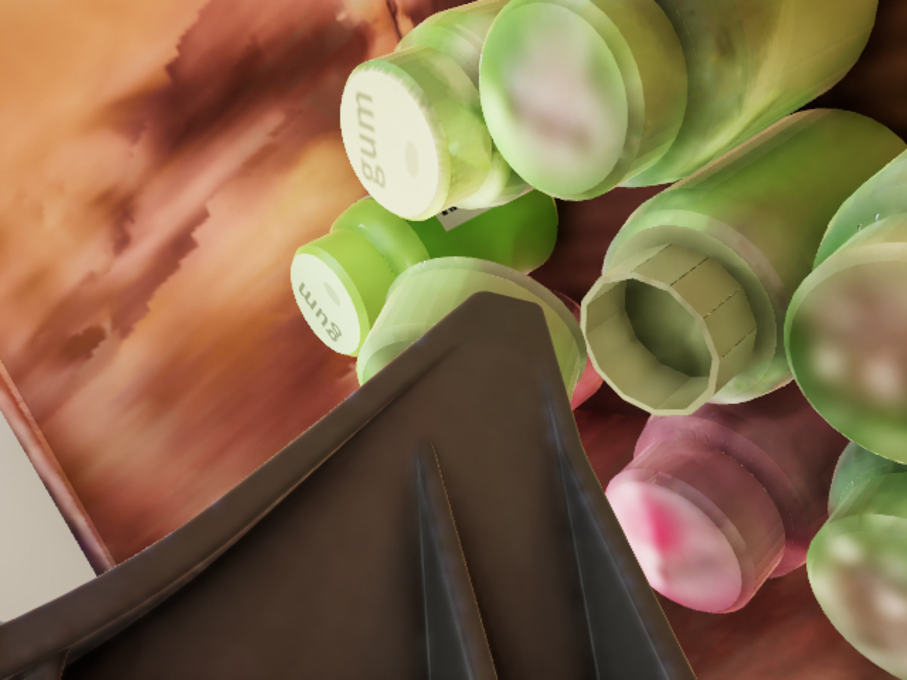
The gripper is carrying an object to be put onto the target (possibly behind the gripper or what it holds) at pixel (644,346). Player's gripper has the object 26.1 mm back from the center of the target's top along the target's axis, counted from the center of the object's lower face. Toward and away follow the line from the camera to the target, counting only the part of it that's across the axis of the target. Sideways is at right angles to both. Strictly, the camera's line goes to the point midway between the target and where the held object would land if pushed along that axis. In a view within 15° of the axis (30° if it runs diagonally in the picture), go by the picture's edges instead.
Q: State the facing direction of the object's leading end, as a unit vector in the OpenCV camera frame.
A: [0.32, -0.71, 0.63]

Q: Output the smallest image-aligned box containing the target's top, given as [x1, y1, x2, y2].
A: [579, 271, 718, 416]

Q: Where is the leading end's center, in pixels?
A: (482, 338)

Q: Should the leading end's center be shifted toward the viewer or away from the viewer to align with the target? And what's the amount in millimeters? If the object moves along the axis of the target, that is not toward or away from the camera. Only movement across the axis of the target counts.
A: 5.9 mm toward

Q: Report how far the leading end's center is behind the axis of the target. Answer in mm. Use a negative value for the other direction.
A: +5.9

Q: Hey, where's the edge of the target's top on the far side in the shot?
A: (598, 374)

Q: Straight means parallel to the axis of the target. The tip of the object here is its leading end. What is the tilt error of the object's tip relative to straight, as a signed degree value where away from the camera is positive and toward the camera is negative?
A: +8°

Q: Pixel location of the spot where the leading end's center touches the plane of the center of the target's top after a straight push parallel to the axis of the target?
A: (570, 281)

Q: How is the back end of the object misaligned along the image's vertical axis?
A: Tilted down

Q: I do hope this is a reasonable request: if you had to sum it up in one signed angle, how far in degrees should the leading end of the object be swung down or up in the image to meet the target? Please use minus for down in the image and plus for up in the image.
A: -26°

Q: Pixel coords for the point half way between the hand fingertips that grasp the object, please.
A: (449, 360)
